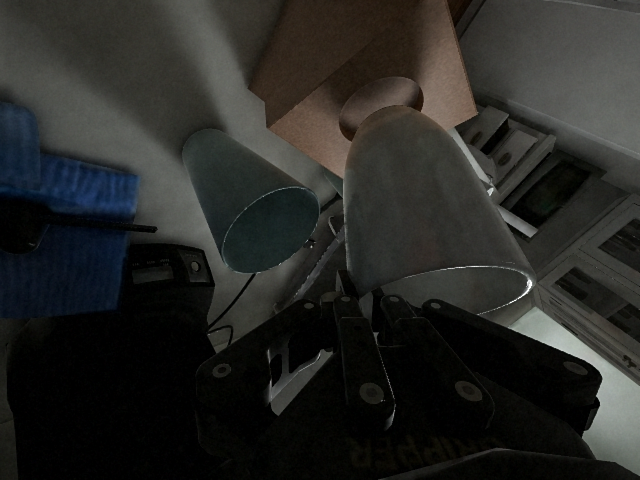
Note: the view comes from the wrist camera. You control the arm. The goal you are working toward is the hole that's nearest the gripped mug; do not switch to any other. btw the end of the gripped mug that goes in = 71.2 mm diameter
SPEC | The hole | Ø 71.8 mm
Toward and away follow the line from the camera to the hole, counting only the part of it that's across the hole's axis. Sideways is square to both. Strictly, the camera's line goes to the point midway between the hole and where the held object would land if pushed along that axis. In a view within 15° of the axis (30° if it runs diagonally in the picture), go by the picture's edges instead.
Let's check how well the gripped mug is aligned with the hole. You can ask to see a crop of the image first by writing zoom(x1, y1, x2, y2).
zoom(190, 50, 500, 360)
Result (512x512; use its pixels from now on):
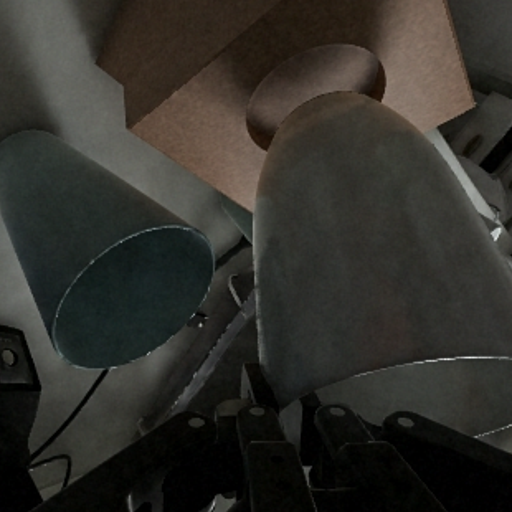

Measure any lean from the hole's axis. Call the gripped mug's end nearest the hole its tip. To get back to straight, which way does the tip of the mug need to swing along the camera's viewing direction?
Toward the camera

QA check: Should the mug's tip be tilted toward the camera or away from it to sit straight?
The tip should be tilted 13° toward the camera.

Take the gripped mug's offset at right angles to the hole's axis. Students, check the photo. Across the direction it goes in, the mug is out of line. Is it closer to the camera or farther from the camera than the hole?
Farther

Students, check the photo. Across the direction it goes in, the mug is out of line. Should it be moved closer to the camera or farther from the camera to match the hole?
Closer
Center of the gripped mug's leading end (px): [327, 147]
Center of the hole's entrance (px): [314, 108]
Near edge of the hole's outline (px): [298, 53]
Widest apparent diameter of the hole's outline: 150 px
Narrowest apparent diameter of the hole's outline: 99 px
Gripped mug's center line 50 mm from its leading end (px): [347, 215]
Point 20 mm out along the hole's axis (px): [322, 139]
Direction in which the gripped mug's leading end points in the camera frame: [-0.04, -0.84, 0.53]
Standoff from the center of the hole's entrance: 17.5 mm
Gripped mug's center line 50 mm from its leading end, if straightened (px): [350, 228]
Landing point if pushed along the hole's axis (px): [320, 121]
